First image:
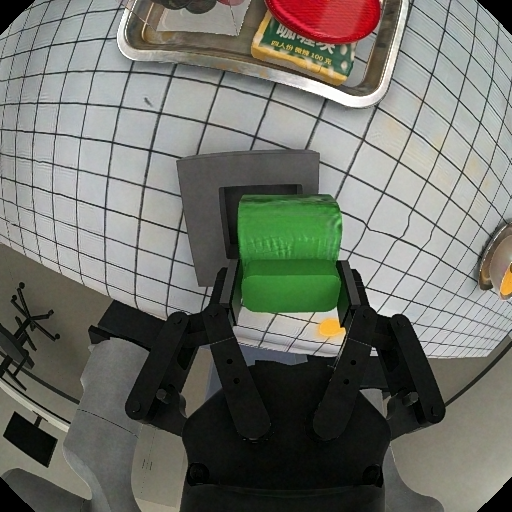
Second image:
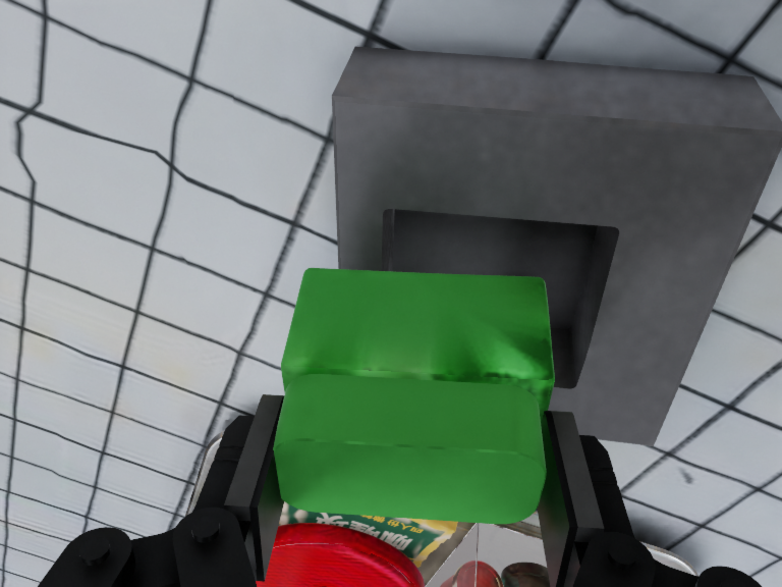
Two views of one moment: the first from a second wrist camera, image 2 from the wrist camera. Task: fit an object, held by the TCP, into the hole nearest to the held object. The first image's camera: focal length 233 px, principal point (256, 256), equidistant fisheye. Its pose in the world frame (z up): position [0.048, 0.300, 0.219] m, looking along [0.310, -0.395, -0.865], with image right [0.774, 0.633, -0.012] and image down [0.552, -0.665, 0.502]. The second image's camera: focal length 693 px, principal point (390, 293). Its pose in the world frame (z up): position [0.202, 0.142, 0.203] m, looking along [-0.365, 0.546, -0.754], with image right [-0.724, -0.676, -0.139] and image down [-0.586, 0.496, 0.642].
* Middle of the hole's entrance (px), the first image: (261, 223)
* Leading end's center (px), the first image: (286, 234)
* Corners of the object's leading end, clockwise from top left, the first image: (241, 194), (330, 193), (324, 269), (247, 269)
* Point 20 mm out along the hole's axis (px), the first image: (261, 233)
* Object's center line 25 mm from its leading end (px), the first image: (287, 249)
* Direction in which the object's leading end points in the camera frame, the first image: [0.08, -0.49, 0.87]
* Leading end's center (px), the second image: (420, 351)
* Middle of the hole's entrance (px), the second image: (487, 305)
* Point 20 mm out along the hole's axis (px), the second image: (485, 349)
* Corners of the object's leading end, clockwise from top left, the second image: (304, 262), (547, 275), (515, 425), (318, 413)
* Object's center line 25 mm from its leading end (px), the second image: (417, 419)
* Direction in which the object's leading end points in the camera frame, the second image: [0.07, -0.66, 0.75]
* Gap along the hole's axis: 23.3 mm
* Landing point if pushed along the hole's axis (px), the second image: (428, 300)
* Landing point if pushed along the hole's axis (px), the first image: (283, 222)

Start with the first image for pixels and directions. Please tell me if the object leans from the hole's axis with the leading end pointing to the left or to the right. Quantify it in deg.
4 deg right

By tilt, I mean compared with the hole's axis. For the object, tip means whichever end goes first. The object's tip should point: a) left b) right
a

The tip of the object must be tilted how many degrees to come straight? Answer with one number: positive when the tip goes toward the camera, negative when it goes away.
+2°

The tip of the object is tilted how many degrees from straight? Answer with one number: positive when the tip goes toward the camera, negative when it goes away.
-2°

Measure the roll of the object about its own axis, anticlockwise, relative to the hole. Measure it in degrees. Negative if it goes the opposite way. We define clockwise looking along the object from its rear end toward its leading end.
0

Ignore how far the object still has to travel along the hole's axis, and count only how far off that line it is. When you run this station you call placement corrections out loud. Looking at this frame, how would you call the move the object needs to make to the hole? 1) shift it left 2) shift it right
1

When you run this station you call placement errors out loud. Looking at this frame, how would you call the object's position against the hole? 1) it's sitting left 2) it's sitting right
2
